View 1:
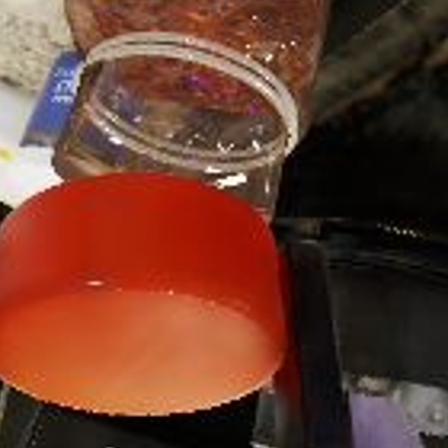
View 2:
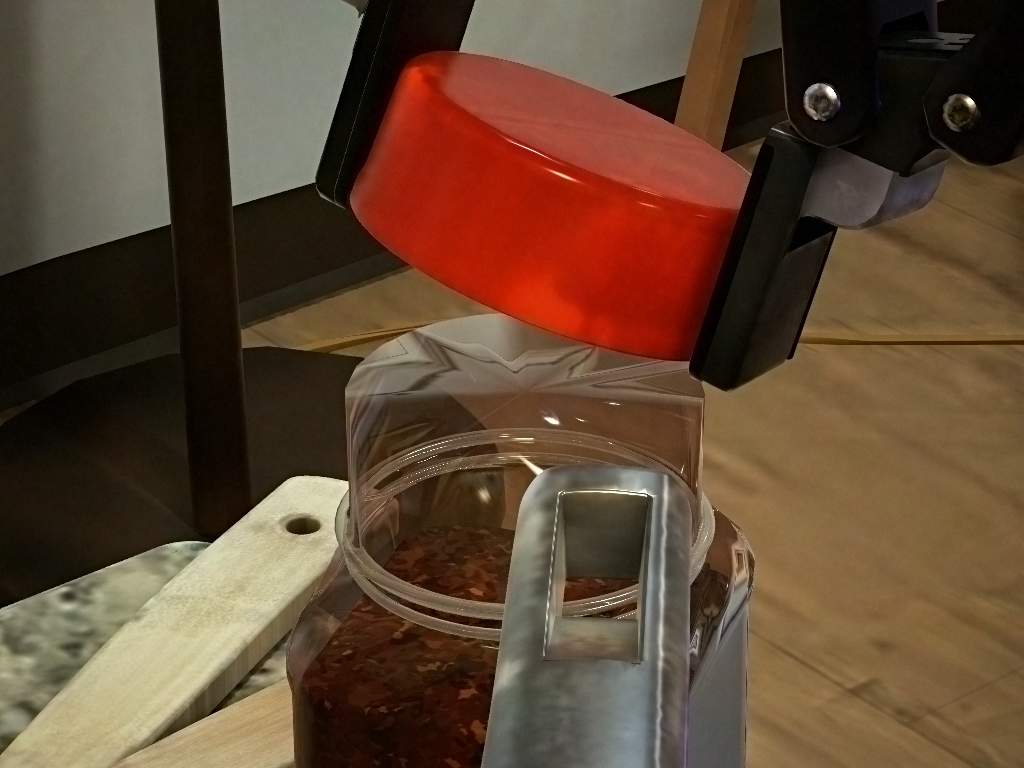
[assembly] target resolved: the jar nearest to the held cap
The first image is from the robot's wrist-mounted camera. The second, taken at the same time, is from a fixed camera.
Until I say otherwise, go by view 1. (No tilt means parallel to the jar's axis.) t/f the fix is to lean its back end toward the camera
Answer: false

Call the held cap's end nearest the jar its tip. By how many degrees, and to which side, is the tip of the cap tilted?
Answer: 12° to the left

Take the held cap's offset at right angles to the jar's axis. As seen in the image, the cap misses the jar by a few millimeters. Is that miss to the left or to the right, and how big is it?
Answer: To the left, 1.0 mm

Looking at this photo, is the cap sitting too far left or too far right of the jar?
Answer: It's sitting too far left.

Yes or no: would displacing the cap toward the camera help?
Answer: No
